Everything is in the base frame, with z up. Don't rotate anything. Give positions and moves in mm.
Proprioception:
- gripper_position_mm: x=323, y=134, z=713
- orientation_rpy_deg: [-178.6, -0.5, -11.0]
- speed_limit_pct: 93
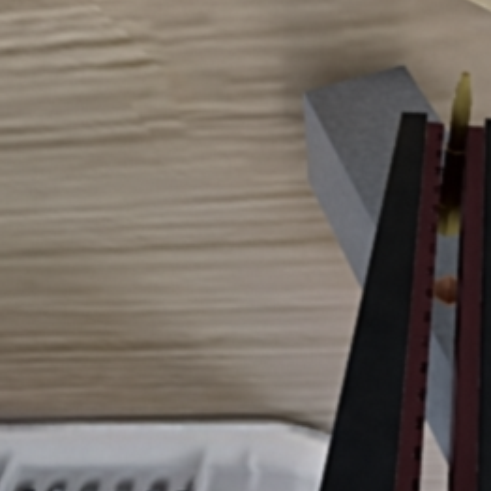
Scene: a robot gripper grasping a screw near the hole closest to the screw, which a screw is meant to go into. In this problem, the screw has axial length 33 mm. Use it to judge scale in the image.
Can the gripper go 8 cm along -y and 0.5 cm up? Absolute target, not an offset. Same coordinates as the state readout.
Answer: x=323, y=54, z=718
